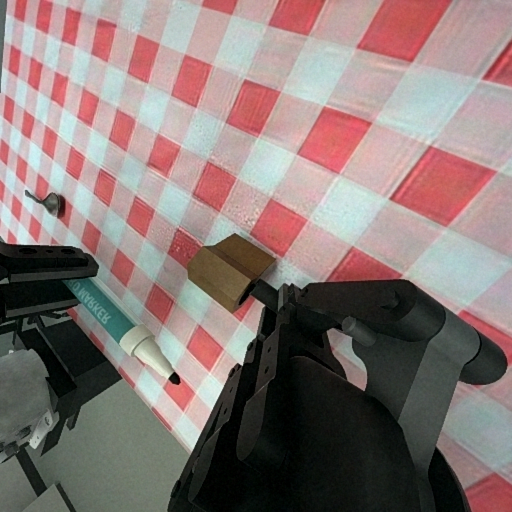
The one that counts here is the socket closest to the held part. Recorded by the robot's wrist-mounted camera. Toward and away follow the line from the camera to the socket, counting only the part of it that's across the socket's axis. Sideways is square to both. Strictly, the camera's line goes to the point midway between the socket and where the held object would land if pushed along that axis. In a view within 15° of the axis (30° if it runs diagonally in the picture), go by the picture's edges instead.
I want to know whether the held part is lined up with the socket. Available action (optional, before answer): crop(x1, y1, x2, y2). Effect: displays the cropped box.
crop(210, 230, 310, 330)
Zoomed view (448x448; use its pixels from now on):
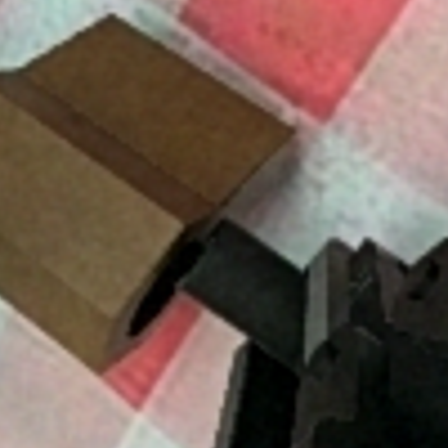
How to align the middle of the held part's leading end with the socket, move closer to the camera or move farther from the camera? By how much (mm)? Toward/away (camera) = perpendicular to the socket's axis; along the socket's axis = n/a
Can't tell exactly from this view: probably between 5.0 mm closer and 11.0 mm farther. A closer look or another angle would help.
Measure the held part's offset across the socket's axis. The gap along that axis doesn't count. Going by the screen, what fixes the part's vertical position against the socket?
Bring it lower
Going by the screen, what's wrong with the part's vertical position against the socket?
It's high
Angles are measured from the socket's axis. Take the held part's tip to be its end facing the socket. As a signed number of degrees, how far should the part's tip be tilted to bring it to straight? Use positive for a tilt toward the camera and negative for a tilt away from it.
-16°
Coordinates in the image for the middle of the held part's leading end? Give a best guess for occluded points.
(201, 251)
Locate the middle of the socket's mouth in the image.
(164, 288)
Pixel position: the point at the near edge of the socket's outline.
(153, 282)
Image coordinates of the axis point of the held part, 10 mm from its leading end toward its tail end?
(249, 285)
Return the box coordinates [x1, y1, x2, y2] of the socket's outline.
[127, 239, 200, 338]
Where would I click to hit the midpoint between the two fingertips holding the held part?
(331, 344)
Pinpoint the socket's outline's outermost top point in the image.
(199, 239)
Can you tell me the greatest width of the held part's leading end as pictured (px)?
89
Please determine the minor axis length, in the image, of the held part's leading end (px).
7
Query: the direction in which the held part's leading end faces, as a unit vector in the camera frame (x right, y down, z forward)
[-0.82, -0.58, 0.01]
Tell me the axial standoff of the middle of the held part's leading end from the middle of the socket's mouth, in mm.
2.5
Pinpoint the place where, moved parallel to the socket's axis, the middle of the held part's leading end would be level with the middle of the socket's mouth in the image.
(189, 242)
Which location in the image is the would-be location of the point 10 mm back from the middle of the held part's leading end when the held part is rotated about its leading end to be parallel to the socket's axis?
(249, 285)
